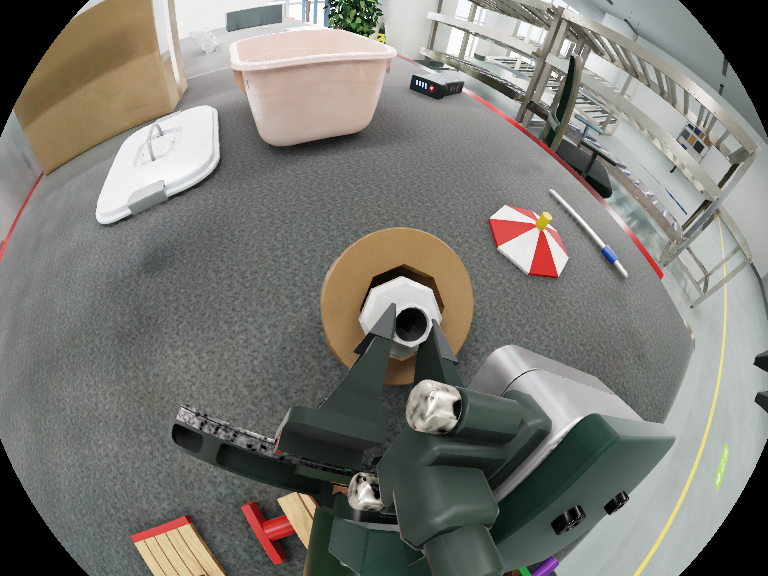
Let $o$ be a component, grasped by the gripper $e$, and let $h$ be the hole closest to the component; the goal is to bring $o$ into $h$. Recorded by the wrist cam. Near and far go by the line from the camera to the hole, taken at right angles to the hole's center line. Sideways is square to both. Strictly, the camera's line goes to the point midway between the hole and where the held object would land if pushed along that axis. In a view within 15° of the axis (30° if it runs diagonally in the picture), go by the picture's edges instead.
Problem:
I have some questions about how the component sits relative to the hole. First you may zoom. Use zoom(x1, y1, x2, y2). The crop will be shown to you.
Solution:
zoom(280, 210, 490, 420)
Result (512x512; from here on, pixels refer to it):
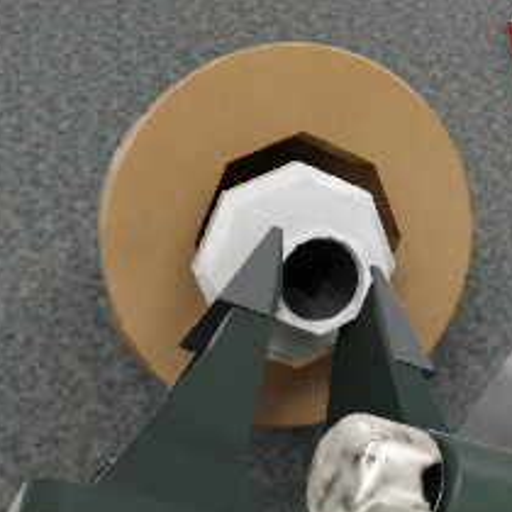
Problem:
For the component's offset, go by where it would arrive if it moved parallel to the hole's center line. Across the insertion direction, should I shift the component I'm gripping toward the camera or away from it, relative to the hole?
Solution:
I should shift it away from the camera.
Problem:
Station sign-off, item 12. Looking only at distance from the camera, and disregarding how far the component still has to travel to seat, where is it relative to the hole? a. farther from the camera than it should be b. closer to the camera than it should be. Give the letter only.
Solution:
b
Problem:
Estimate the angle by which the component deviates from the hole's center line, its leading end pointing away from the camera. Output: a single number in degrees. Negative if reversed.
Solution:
0.4
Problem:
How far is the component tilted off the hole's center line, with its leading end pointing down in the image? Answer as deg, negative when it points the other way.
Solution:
-1.8
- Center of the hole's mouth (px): (302, 240)
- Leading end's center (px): (292, 263)
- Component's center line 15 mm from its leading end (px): (310, 275)
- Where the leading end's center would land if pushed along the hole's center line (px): (288, 261)
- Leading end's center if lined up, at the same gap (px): (306, 242)
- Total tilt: 1.9 degrees
